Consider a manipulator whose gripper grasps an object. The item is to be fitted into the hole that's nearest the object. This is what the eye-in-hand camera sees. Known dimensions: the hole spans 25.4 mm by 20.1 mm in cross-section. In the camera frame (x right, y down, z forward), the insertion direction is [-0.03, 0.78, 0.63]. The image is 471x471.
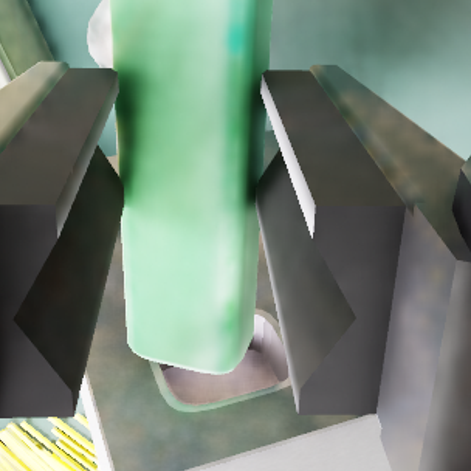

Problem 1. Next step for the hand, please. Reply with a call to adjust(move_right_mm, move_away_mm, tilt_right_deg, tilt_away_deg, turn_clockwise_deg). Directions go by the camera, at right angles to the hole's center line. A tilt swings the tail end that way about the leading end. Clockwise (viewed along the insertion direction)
adjust(6.2, 4.1, 1, -10, -39)

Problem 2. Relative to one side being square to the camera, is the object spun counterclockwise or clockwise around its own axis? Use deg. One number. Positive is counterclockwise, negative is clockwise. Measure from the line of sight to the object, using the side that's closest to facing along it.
-20

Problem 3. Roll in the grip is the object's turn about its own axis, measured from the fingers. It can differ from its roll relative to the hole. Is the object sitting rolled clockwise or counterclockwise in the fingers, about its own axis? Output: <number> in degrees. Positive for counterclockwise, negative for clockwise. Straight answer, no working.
-20
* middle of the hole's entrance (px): (223, 356)
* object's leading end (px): (191, 344)
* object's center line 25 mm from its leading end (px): (192, 227)
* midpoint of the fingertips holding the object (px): (190, 141)
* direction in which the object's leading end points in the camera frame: [-0.02, 0.88, 0.48]
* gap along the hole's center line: 7.7 mm
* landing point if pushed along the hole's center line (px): (191, 371)
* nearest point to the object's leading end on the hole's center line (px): (224, 330)
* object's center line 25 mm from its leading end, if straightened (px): (192, 241)
